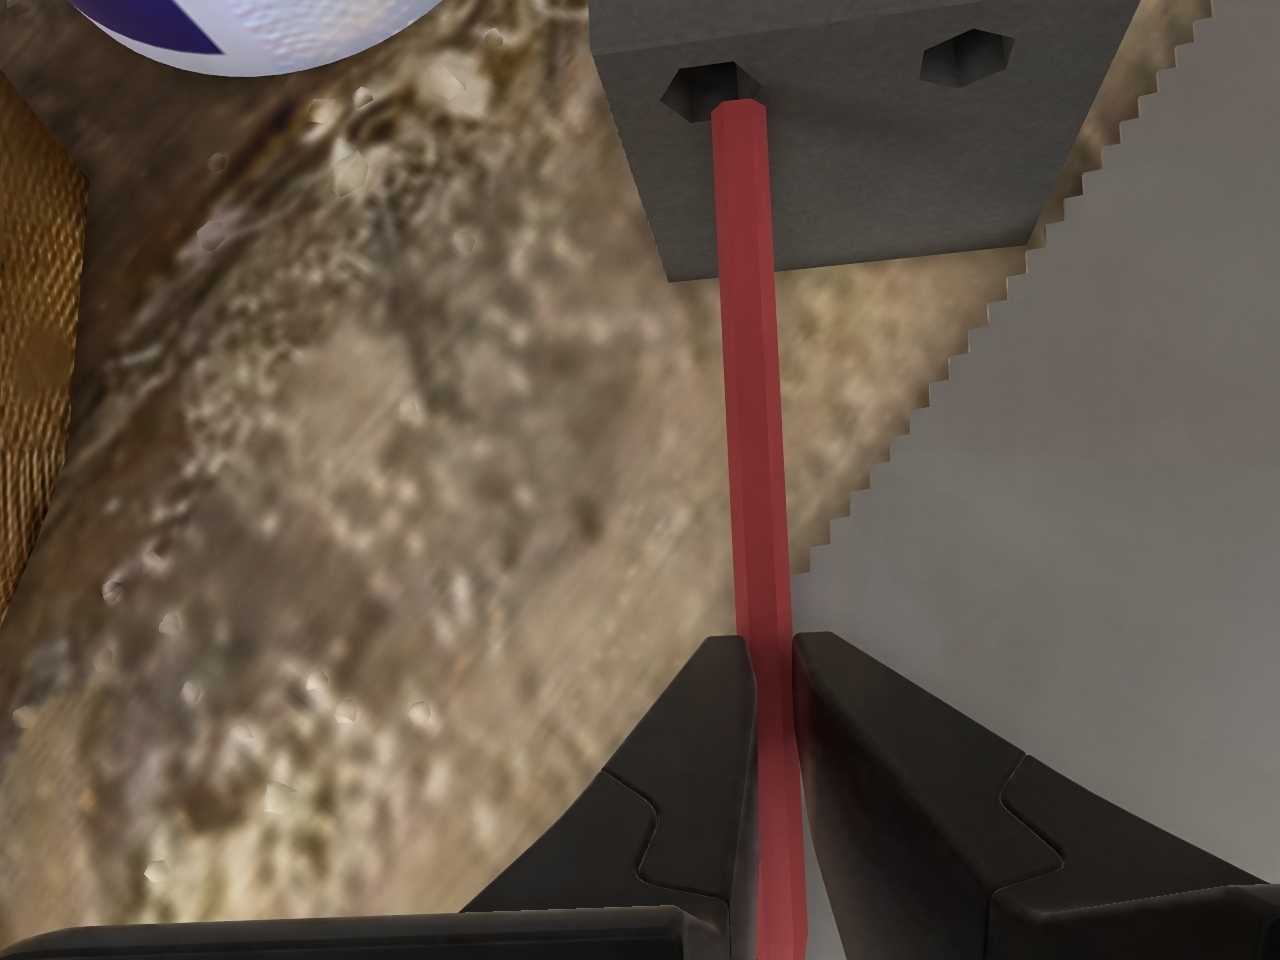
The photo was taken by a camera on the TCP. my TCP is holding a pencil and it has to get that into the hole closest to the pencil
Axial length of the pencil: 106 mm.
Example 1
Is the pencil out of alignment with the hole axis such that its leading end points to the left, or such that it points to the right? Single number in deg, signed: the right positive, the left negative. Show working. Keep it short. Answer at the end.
Leading end at x=738, y=109
50 mm back along its center line: x=761, y=564
If it were straight, that would be at x=771, y=560
The difference has a component of 9.8 px to the left
At about 9.71 px/mm, that's 9.8 / 9.71 = 1.0 mm
Its rear end leans asin(1.0 / 50) = 1° that way, so its leading end points to the right
=> 1
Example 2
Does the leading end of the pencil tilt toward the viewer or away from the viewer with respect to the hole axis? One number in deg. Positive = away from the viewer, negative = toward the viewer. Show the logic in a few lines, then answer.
If it were straight, the pencil would be seen about 58° from end-on
It's seen about 68° from end-on
Its rear end leans 68 - 58 = 10° away from the viewer, so its leading end points toward the viewer
=> -10
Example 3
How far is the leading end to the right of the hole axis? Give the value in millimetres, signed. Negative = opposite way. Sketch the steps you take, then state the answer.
Leading end at x=738, y=109, hole at x=711, y=93
Gap along the axis ≈ 2.2 mm
Pushed straight in, it lands at x=736, y=91
Its miss has a component of 26.1 px to the right
Scale that way ≈ 9.11 px/mm
Offset = 26.1 / 9.11 = 2.9 mm
=> 2.9
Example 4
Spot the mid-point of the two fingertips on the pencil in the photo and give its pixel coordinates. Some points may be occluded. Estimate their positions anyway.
x=760, y=681
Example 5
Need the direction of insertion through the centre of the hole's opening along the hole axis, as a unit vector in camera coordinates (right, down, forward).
[-0.05, -0.97, 0.22]
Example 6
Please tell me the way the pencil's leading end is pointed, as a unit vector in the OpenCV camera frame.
[-0.05, -1.00, 0.04]
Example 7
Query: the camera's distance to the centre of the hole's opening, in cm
12.3 cm
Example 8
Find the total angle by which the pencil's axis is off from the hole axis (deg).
10°
